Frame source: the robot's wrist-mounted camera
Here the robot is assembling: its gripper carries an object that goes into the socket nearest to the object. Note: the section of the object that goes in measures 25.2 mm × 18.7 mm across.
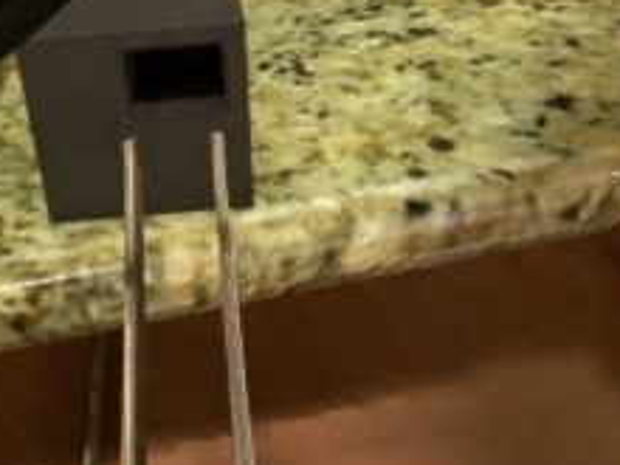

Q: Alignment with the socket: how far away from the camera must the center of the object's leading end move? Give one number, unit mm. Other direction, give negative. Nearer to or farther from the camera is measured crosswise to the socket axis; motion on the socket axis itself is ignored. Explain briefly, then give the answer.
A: Leading end at (175, 157), socket at (175, 82)
Gap along the axis ≈ 31.0 mm
Pushed straight in, it lands at (173, 102)
Its miss has a component of 19.9 px farther from the camera
Scale that way ≈ 3.07 px/mm
Offset = 19.9 / 3.07 = 6.5 mm
So: -6.5

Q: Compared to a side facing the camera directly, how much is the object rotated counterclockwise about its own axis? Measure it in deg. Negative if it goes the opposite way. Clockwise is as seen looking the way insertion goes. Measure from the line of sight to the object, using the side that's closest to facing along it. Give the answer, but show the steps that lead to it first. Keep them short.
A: Across its leading end, its midline runs from (128, 160) to (223, 153)
Square to the camera, that would run from (128, 159) to (223, 155)
So it's rolled about 3° counterclockwise
So: 3

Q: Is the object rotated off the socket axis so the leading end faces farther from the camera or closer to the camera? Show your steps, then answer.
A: If it were straight, the object would be seen about 31° from end-on
It's seen about 46° from end-on
Its back end leans 46 - 31 = 15° farther from the camera, so its leading end points closer to the camera
So: closer

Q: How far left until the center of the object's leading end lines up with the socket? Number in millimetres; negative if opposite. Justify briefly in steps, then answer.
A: Leading end at (175, 157), socket at (175, 82)
Gap along the axis ≈ 31.0 mm
Pushed straight in, it lands at (173, 102)
Its miss has a component of 3.0 px left
Scale that way ≈ 3.44 px/mm
Offset = 3.0 / 3.44 = 0.9 mm
So: -0.9
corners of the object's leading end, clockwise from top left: (124, 136), (222, 129), (224, 176), (132, 183)
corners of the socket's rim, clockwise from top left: (121, 51), (222, 42), (227, 111), (131, 119)
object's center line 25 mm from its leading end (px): (179, 232)
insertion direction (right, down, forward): [-0.05, -0.51, 0.86]
